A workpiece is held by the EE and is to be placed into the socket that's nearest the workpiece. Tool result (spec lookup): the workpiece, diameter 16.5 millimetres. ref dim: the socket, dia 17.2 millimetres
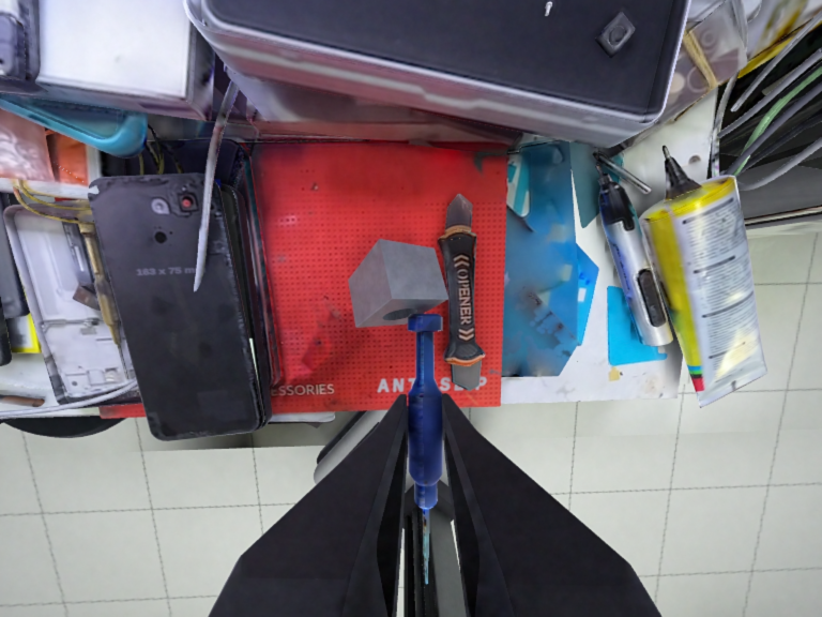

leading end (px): (424, 314)
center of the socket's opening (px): (400, 314)
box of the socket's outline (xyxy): [382, 308, 417, 320]
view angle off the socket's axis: 75 degrees
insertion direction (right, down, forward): [-0.22, -0.93, 0.28]
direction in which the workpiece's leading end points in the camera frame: [0.00, -1.00, 0.09]
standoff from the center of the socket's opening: 3 mm
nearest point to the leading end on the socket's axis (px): (401, 320)
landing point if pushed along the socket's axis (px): (423, 308)
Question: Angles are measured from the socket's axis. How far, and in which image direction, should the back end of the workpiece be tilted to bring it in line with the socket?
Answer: 13° to the right
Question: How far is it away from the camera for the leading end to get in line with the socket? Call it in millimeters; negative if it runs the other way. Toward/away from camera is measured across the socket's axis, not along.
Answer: +2
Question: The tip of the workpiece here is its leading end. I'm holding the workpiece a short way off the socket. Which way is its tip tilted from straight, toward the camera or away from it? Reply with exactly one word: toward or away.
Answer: toward
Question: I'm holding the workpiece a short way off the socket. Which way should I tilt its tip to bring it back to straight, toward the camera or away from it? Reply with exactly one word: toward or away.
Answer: away
